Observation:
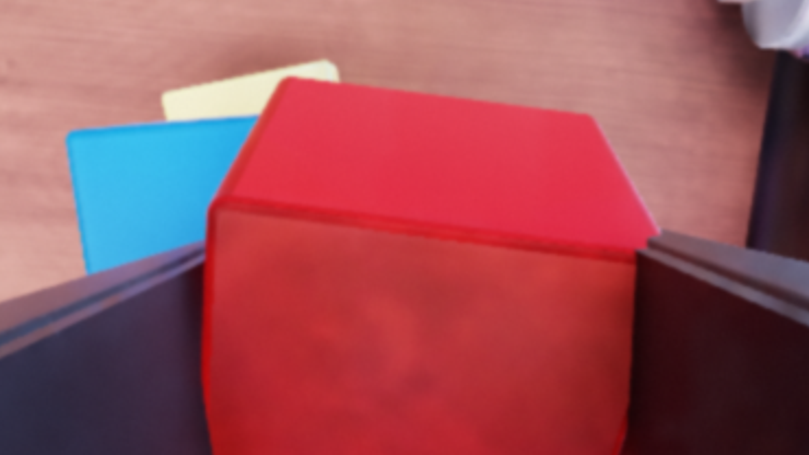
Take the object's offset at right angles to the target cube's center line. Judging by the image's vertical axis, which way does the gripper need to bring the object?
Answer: Down
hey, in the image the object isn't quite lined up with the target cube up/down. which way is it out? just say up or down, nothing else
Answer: up
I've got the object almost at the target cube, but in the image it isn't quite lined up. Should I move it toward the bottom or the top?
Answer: bottom
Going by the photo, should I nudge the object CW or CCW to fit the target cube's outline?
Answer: Nudge it 12° CCW.
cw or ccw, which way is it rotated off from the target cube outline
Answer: cw
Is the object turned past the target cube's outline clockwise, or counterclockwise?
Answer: clockwise
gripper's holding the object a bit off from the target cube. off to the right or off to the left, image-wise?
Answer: to the right
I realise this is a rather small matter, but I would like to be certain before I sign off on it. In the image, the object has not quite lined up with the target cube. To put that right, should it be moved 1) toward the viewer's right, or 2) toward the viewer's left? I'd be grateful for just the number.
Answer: 2
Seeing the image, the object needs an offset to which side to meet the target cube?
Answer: The left
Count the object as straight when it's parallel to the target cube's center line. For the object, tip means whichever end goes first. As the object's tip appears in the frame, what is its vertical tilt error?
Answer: Tip tilted up
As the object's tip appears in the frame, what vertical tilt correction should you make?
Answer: Tip tilted down
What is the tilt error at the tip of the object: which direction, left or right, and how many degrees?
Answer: Right, 3°
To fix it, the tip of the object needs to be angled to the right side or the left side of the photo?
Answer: It needs to be angled to the left side.
